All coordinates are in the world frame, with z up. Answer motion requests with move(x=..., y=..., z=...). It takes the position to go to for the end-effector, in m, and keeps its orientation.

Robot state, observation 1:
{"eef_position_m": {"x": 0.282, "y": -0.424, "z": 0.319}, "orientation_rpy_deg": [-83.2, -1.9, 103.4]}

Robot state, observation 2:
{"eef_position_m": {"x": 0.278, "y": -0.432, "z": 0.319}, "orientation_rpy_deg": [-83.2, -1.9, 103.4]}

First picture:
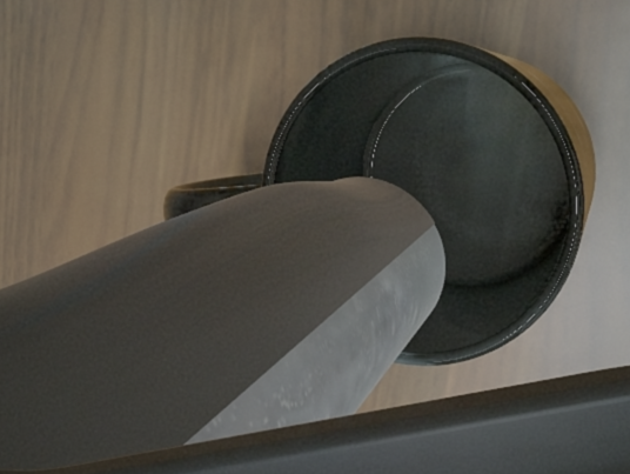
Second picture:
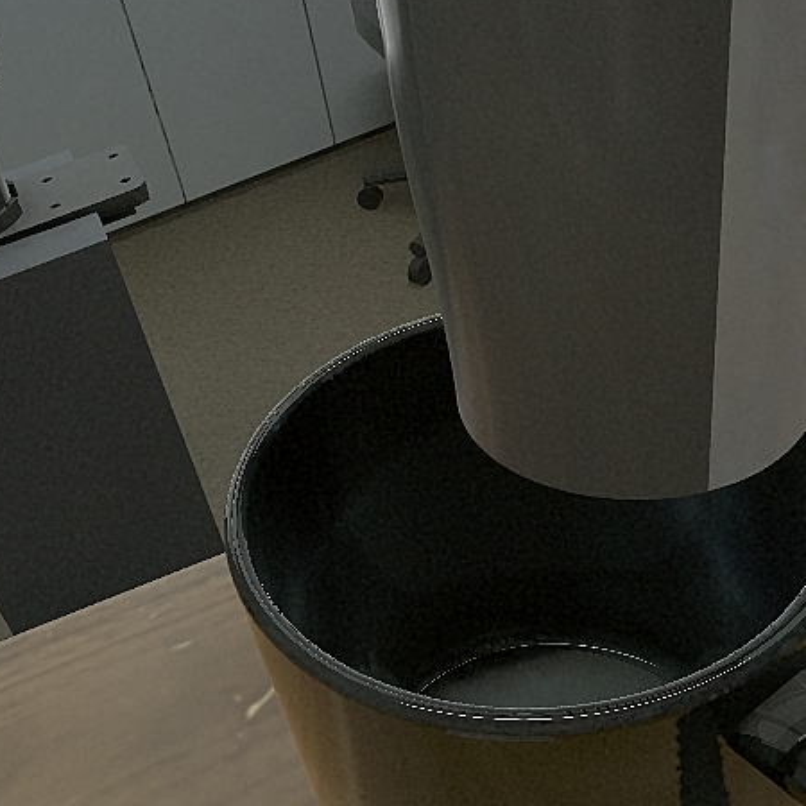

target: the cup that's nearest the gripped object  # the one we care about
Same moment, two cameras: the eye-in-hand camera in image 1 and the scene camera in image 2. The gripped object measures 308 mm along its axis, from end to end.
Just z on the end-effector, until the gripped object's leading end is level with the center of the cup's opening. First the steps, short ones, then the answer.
Now at {"x": 0.278, "y": -0.432, "z": 0.319}
Move by {"x": 0.000, "y": 0.000, "z": -0.013}
x: 0.278 + 0.000 = 0.278
y: -0.432 + 0.000 = -0.432
z: 0.319 - 0.013 = 0.306
=> move(x=0.278, y=-0.432, z=0.306)
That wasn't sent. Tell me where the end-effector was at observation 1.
{"x": 0.282, "y": -0.424, "z": 0.319}
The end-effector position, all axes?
{"x": 0.278, "y": -0.432, "z": 0.319}
